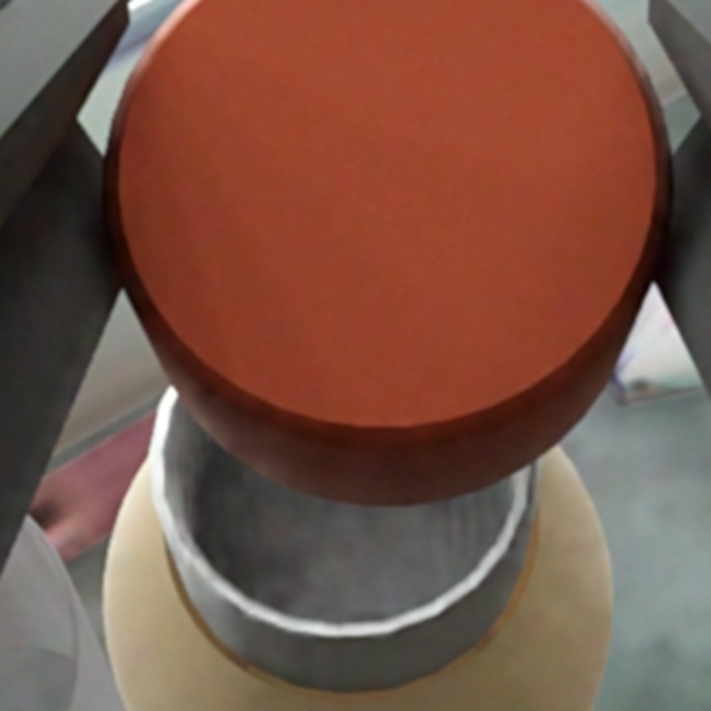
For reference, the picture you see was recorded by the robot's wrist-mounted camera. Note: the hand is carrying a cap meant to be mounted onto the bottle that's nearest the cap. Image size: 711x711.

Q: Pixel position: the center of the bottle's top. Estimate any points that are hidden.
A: [344, 455]

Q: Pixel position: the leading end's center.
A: [387, 263]

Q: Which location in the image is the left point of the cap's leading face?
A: [140, 273]

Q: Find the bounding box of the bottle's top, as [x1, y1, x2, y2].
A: [149, 280, 541, 645]

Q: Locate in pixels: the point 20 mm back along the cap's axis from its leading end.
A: [384, 167]

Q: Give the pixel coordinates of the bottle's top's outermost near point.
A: [349, 647]

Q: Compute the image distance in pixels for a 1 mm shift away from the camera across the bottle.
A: 10.2

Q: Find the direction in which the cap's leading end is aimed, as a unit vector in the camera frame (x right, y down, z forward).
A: [0.06, 0.25, 0.97]

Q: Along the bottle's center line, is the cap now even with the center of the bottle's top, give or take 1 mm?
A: No

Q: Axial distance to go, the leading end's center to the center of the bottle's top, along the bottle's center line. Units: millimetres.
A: 23.4 mm

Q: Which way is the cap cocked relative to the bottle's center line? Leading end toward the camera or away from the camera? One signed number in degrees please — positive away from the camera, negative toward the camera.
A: 8.0

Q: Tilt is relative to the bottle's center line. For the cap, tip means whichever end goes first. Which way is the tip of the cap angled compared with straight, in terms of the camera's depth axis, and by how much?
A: Away from the camera, 8.0°

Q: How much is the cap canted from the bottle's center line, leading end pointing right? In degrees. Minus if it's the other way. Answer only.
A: 0.9

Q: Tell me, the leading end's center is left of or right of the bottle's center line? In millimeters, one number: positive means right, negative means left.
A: 4.2

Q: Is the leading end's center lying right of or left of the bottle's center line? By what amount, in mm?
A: Right, 4.2 mm

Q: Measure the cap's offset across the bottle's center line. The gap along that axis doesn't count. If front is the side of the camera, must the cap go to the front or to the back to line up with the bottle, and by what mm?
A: To the front, 7.5 mm.

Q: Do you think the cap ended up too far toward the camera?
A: No
